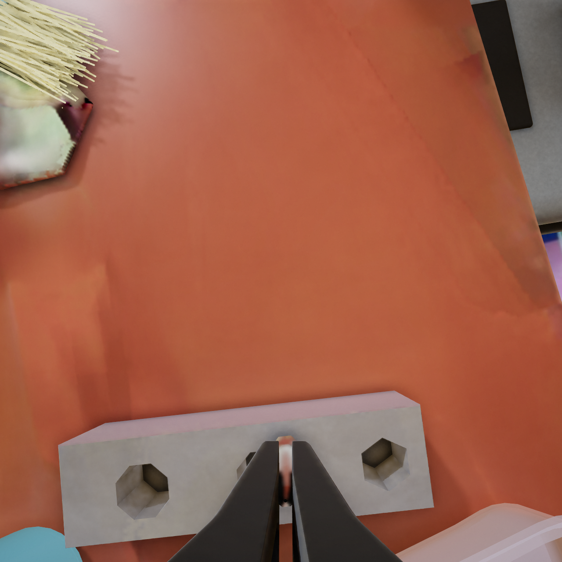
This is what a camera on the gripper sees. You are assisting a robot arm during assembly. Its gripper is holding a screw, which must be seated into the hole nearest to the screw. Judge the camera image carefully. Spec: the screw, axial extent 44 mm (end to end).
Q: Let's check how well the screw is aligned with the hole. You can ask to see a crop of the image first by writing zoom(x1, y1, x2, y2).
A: zoom(160, 310, 360, 510)
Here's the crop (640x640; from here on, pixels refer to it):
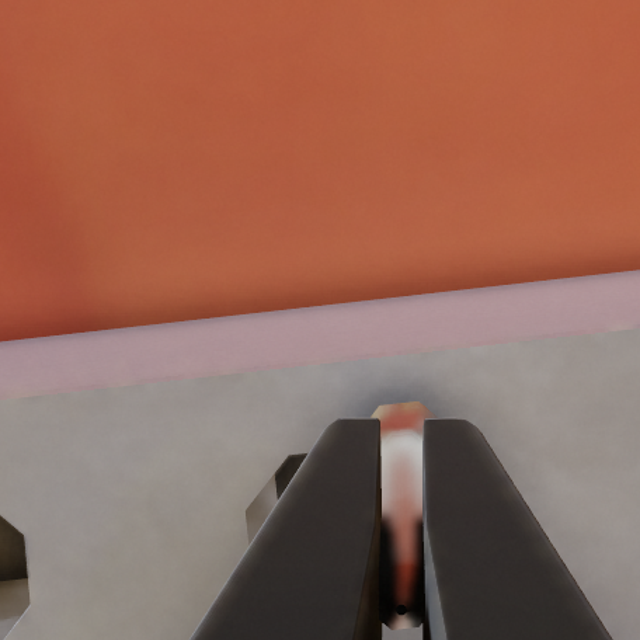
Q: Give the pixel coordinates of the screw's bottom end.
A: [404, 449]
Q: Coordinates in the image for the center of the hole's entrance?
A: [332, 537]
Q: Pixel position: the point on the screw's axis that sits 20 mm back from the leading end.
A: [403, 507]
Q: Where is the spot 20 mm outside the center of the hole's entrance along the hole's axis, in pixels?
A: [317, 611]
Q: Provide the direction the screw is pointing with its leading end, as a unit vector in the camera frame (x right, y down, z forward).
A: [0.01, 0.10, 0.99]
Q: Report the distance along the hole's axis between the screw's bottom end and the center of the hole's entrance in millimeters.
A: Hard to tell from nearly end-on: probably 0 to 6 mm. A side view would help.
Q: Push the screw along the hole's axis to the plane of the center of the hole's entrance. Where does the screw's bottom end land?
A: [404, 444]
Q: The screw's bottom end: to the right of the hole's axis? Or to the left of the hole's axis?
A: Right
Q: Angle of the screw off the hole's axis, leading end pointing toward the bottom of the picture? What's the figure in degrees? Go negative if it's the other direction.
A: 0
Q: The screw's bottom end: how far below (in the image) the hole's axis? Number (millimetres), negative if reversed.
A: -7
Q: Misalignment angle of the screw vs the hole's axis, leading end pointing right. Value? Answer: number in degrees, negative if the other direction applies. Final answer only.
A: 0
